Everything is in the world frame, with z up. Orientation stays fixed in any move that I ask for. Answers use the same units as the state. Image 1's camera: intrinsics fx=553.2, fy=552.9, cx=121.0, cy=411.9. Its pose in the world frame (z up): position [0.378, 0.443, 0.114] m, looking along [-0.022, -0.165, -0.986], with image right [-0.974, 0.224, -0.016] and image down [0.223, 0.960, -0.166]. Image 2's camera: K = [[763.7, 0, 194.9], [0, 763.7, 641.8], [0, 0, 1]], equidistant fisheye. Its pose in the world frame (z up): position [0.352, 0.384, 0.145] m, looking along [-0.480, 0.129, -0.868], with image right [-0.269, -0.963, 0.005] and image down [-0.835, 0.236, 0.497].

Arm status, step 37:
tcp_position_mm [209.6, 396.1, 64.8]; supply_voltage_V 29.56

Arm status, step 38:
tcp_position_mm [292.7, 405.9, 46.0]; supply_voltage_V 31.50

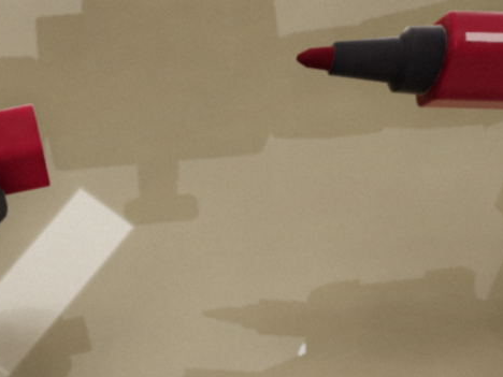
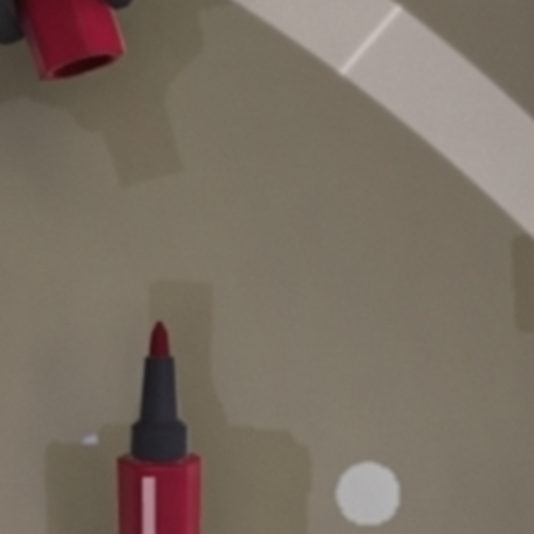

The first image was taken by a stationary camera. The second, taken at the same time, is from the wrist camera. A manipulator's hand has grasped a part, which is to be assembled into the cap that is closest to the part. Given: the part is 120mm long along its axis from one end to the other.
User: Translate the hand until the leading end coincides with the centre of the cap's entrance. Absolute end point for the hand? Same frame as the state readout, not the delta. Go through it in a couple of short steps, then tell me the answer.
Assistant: Now at [292.7, 405.9, 46.0]
Move by [35.4, 0.2, -6.1]
x: 292.7 + 35.4 = 328.1
y: 405.9 + 0.2 = 406.1
z: 46.0 - 6.1 = 39.9
=> [328.1, 406.1, 39.9]
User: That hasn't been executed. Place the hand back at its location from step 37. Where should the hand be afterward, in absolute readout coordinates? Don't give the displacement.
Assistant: [209.6, 396.1, 64.8]
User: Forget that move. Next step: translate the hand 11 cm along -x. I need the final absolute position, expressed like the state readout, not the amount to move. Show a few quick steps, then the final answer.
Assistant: Now at [292.7, 405.9, 46.0]
Move by [-110.0, 0.0, 0.0]
x: 292.7 - 110.0 = 182.7
y: 405.9 + 0.0 = 405.9
z: 46.0 + 0.0 = 46.0
=> [182.7, 405.9, 46.0]
